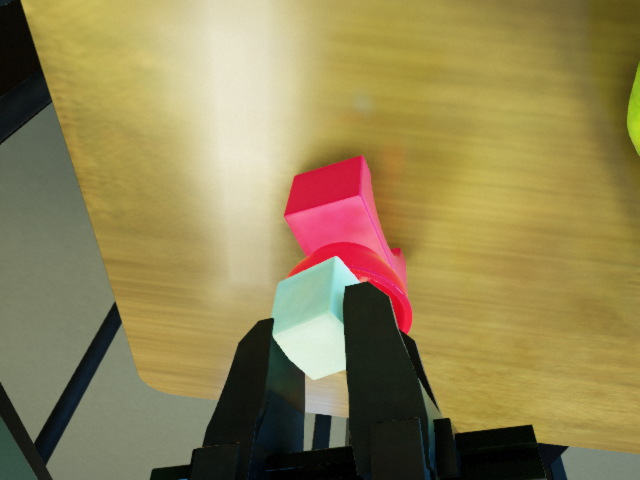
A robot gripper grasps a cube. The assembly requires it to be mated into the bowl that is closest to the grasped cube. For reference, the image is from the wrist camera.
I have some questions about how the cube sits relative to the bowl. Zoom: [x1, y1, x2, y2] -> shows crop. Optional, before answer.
[150, 100, 460, 410]
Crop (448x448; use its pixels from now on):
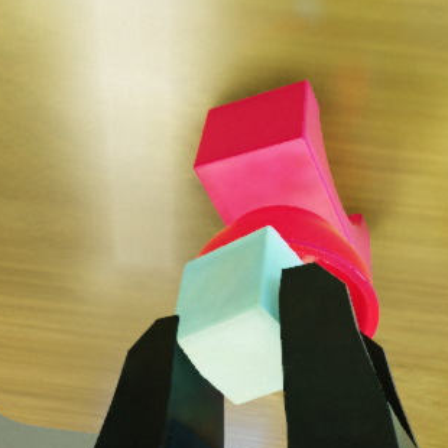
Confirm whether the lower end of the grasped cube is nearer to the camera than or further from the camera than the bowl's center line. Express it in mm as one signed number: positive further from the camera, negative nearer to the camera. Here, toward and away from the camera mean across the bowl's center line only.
-13.5
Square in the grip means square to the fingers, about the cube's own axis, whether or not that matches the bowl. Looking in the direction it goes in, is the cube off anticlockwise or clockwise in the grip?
anticlockwise
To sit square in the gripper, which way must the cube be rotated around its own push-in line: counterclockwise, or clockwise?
It must be rotated clockwise, by 12 degrees.
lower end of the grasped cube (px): (256, 276)
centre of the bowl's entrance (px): (277, 315)
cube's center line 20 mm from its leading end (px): (249, 347)
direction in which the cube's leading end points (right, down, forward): [0.09, -0.64, 0.76]
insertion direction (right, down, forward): [0.10, -0.65, 0.76]
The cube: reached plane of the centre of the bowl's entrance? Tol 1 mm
yes
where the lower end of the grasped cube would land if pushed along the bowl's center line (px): (257, 273)
